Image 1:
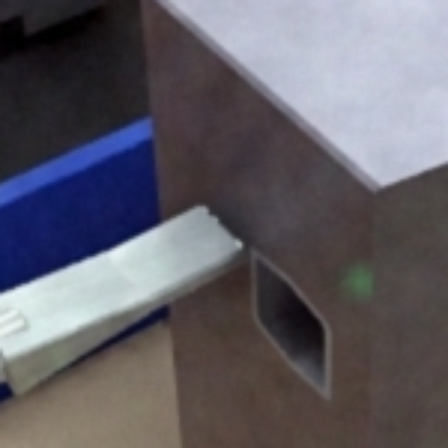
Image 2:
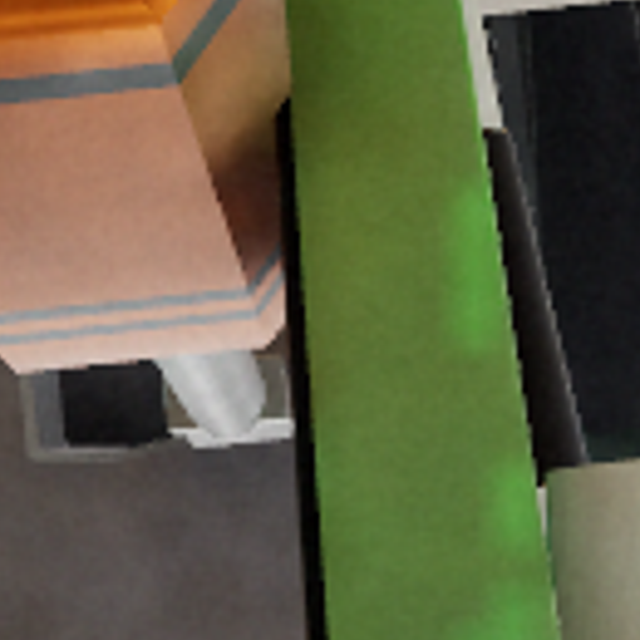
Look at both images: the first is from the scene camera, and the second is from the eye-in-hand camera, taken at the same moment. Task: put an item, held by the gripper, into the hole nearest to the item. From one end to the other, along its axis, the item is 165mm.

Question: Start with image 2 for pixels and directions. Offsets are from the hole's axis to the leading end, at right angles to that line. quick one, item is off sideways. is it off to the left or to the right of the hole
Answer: to the right
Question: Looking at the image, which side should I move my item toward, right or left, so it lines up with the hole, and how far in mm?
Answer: Left, 11.2 mm
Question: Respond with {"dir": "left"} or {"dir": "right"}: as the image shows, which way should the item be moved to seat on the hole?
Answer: {"dir": "left"}
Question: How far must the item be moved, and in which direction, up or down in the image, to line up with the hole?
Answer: 3.0 mm up
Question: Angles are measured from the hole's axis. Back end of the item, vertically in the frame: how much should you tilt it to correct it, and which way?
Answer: 7°, down
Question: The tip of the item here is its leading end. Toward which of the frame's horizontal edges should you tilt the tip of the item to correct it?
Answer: Toward the top edge
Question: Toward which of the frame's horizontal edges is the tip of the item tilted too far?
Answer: Toward the bottom edge
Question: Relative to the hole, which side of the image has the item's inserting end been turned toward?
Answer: Right
